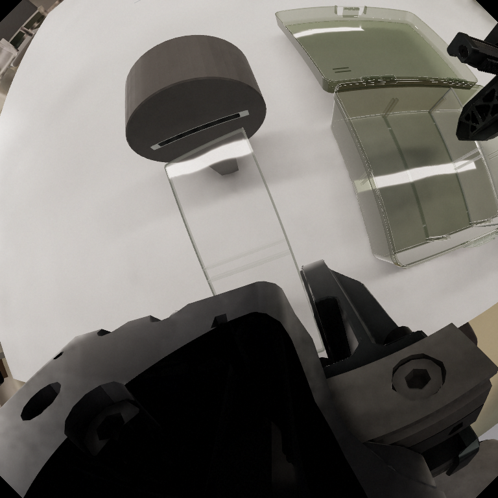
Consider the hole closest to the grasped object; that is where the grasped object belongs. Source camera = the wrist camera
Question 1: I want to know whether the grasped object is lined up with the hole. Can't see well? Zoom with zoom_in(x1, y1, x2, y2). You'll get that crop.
zoom_in(80, 40, 330, 290)
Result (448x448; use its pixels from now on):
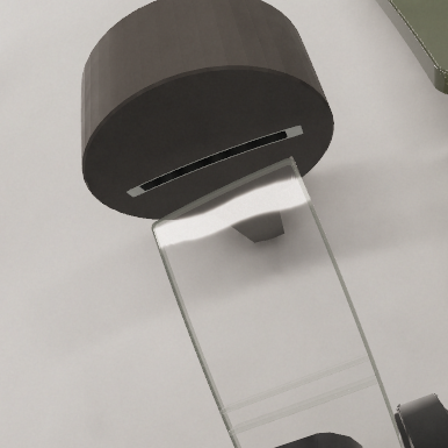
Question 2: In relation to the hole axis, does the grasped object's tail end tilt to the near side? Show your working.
If it were straight, the grasped object would be seen about 60° from end-on
It's seen about 67° from end-on
Its tail end leans 67 - 60 = 7° to the far side, so its leading end points to the near side
=> No
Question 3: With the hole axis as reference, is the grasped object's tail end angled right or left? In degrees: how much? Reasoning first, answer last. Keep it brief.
Leading end at (218, 190)
50 mm back along its center line: (291, 377)
If it were straight, that would be at (265, 386)
The difference has a component of 28.2 px right
At about 4.32 px/mm, that's 28.2 / 4.32 = 6.5 mm
Its tail end leans asin(6.5 / 50) = 7° that way, so its leading end points left
=> 7° right
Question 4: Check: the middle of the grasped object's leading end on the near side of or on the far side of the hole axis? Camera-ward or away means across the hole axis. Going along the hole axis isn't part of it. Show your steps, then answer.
Leading end at (218, 190), hole at (210, 160)
Gap along the axis ≈ 11.1 mm
Pushed straight in, it lands at (211, 156)
Its miss has a component of 3.8 px to the near side
Scale that way ≈ 2.08 px/mm
Offset = 3.8 / 2.08 = 1.8 mm
=> Near side
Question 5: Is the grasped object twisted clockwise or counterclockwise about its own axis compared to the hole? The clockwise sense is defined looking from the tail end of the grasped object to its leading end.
Counterclockwise
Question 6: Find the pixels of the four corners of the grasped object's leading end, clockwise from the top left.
(151, 223), (290, 156), (291, 159), (154, 225)
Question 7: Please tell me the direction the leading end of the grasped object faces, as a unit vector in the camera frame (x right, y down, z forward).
[-0.36, -0.93, -0.08]
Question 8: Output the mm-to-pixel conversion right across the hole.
3.8
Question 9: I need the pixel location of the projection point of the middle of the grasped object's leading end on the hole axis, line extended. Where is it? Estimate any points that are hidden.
(218, 194)
